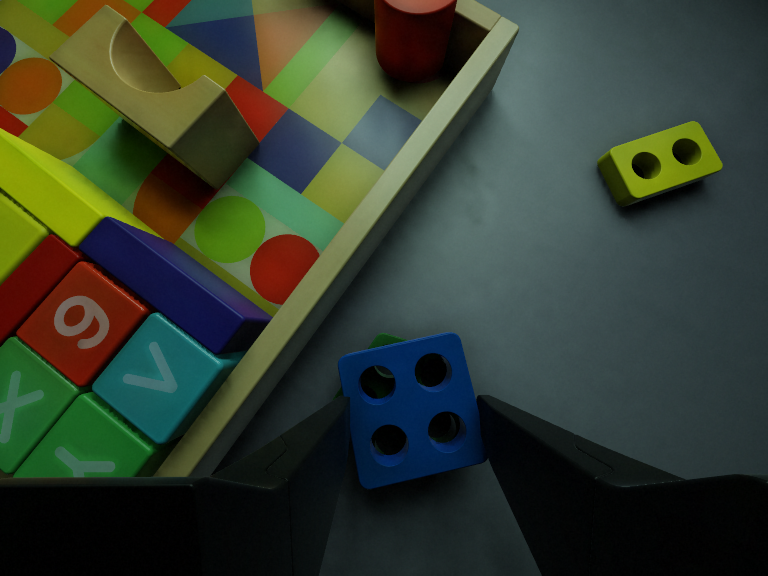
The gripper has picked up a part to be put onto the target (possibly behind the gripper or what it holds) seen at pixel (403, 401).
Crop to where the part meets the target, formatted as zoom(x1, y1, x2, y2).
zoom(290, 306, 560, 576)
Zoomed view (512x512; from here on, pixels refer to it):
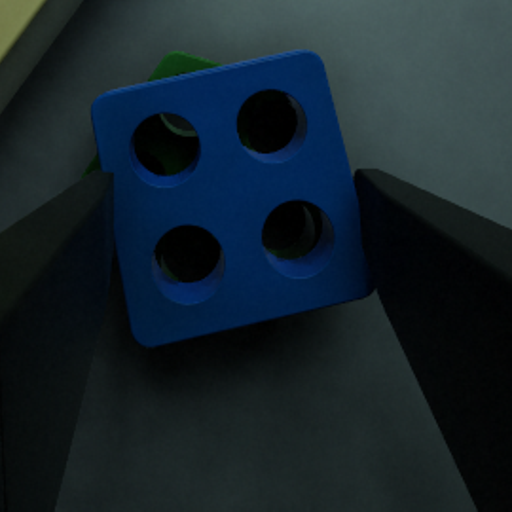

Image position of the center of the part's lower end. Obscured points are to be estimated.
[226, 182]

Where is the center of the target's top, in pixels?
[215, 181]

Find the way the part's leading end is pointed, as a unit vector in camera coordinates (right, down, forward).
[0.00, 0.15, 0.99]

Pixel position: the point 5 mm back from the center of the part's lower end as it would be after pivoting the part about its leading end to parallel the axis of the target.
[229, 188]

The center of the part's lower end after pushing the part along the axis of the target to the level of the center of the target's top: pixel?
[225, 177]

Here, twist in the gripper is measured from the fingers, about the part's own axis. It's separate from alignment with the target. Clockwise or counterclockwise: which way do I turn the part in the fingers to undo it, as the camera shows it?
clockwise

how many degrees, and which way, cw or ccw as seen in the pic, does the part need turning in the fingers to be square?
12° cw

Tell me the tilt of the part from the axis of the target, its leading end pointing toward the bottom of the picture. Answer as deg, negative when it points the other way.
0

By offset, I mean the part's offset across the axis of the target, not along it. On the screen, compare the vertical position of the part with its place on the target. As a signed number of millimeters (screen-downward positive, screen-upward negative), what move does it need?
+0.7 mm

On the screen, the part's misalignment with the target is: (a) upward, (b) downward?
(a) upward

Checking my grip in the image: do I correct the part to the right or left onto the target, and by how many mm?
Left, 2.0 mm

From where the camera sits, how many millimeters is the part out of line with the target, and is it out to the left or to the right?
2.0 mm, to the right
